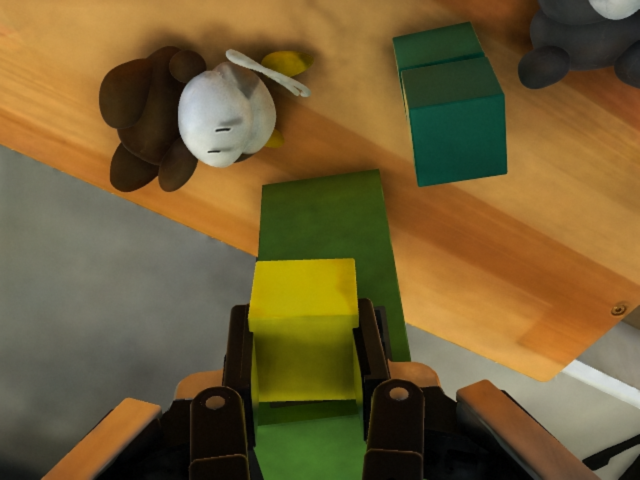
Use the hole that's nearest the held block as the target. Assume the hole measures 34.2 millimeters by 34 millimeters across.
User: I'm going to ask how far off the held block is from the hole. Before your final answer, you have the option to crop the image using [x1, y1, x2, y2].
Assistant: [180, 180, 480, 480]
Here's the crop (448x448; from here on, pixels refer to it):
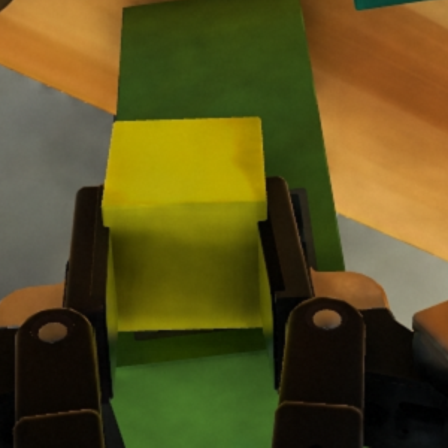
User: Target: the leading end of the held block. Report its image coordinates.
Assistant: (192, 281)
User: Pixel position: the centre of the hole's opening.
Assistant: (224, 259)
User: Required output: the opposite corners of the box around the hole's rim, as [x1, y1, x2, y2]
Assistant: [142, 193, 315, 333]
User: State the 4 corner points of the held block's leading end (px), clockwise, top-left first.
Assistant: (124, 238), (262, 234), (268, 328), (114, 333)
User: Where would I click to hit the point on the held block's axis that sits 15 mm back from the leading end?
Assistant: (188, 220)
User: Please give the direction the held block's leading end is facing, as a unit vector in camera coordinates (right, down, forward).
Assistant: [0.04, 0.87, 0.50]
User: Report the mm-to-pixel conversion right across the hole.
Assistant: 4.8
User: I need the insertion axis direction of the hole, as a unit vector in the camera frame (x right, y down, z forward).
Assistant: [0.15, 0.78, 0.61]
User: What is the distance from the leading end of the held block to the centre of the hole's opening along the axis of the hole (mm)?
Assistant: 5.0
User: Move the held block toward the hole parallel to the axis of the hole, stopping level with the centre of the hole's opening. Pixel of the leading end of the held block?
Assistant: (196, 297)
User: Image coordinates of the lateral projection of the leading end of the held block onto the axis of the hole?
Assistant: (221, 243)
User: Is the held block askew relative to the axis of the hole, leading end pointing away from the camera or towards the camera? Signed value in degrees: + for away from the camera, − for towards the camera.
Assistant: -7
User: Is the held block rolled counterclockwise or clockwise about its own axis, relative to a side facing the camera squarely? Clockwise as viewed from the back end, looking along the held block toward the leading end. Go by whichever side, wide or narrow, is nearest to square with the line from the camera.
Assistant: clockwise
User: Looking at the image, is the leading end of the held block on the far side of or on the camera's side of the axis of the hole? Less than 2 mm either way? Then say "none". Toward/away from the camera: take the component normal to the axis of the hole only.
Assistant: camera's side
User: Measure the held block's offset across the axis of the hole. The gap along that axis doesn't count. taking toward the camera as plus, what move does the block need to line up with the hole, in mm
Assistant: -8.5 mm
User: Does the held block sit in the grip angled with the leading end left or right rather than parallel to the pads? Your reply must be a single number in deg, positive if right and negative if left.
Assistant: 0
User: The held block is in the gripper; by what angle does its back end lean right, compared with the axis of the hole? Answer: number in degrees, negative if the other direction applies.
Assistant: 7
